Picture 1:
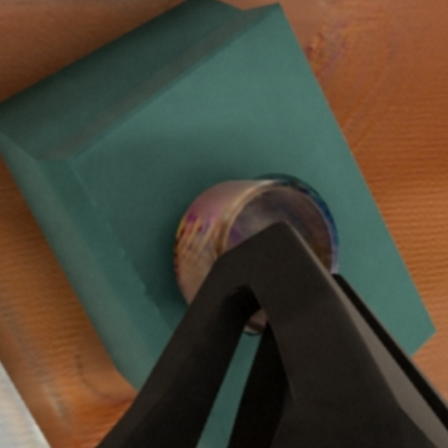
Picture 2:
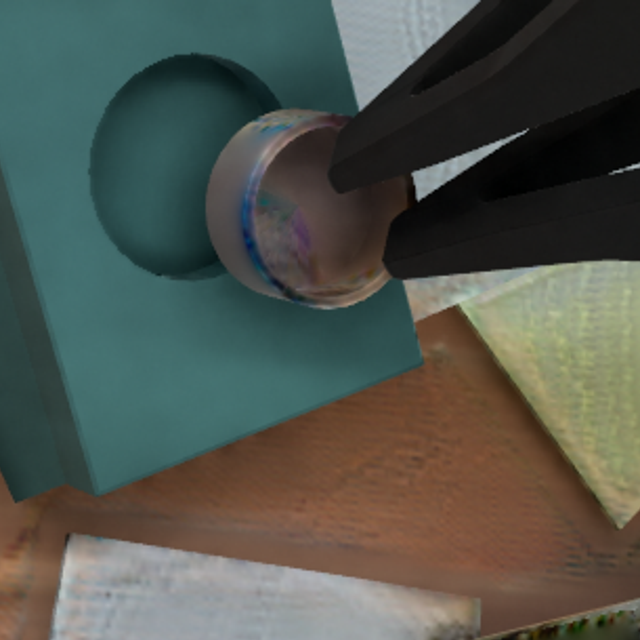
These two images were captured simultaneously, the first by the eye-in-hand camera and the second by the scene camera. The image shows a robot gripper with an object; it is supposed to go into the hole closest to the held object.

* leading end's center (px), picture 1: (235, 254)
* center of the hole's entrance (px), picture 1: (276, 257)
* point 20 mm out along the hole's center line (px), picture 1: (347, 262)
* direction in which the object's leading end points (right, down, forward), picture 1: [-0.53, -0.05, 0.85]
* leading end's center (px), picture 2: (291, 203)
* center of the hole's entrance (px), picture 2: (194, 167)
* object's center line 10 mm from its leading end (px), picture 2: (323, 210)
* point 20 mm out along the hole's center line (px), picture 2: (255, 179)
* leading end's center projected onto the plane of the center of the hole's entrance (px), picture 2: (274, 200)
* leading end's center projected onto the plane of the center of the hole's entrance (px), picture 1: (218, 253)
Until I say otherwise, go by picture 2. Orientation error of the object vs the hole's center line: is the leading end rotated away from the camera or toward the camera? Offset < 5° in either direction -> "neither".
neither
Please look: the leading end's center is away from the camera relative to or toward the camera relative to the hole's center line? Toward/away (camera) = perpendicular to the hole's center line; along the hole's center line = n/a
away
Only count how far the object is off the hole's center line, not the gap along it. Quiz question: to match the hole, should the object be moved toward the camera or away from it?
Toward it
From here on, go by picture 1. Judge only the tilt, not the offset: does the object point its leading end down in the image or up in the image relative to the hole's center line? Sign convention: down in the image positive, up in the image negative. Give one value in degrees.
0
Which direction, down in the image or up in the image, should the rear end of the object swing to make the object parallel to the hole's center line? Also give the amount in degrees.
0°
